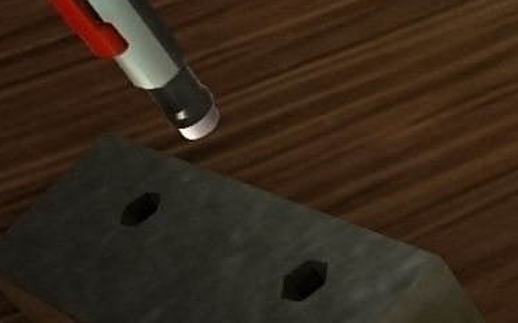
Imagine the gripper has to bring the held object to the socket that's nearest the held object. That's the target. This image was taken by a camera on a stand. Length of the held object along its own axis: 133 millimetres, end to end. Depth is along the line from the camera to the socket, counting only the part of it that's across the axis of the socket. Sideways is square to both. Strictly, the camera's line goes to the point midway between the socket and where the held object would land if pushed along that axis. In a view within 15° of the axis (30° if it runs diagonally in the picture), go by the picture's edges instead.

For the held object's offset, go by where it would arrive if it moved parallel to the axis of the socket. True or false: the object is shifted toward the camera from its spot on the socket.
True

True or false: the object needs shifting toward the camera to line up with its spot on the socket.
False

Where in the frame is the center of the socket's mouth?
[304, 280]

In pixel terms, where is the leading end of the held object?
[203, 126]

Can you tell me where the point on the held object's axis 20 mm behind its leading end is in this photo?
[131, 29]

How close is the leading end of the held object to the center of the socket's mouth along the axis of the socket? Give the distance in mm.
36.2 mm

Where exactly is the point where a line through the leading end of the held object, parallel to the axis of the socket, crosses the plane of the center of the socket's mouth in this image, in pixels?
[319, 277]

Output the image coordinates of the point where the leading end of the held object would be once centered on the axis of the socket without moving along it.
[187, 129]

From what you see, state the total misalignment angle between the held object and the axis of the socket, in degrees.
0.7°
